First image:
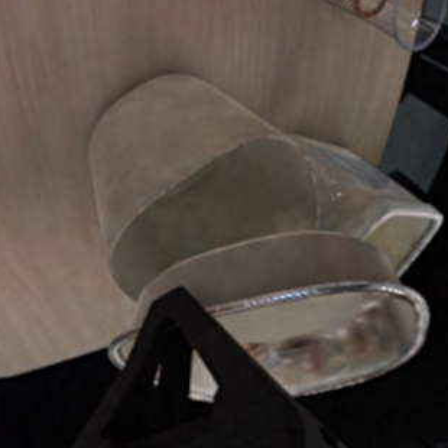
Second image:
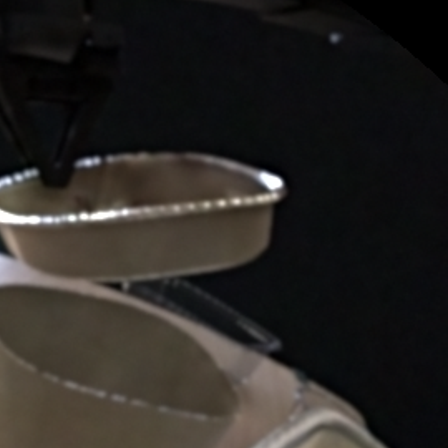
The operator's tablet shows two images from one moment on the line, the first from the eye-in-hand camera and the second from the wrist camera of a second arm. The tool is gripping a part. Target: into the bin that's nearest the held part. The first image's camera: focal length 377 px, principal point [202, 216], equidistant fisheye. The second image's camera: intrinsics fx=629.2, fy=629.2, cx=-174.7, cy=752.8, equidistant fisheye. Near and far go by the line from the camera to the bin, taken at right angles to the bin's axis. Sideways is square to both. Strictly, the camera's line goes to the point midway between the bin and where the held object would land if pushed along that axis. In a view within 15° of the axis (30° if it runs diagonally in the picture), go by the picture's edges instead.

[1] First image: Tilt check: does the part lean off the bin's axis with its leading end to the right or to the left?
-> right
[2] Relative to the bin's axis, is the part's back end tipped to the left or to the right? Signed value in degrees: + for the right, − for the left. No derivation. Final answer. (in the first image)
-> -25
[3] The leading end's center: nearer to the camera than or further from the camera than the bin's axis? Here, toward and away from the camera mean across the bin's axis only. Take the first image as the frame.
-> nearer
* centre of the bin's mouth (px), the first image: [229, 244]
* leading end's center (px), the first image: [273, 304]
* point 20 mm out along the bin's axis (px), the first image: [244, 266]
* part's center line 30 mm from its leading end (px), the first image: [278, 357]
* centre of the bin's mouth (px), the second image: [113, 340]
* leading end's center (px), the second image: [135, 241]
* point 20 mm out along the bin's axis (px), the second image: [122, 309]
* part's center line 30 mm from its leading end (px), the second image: [122, 189]
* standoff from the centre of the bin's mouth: 58.4 mm
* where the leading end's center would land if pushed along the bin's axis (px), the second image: [109, 330]
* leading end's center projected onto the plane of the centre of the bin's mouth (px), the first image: [224, 233]
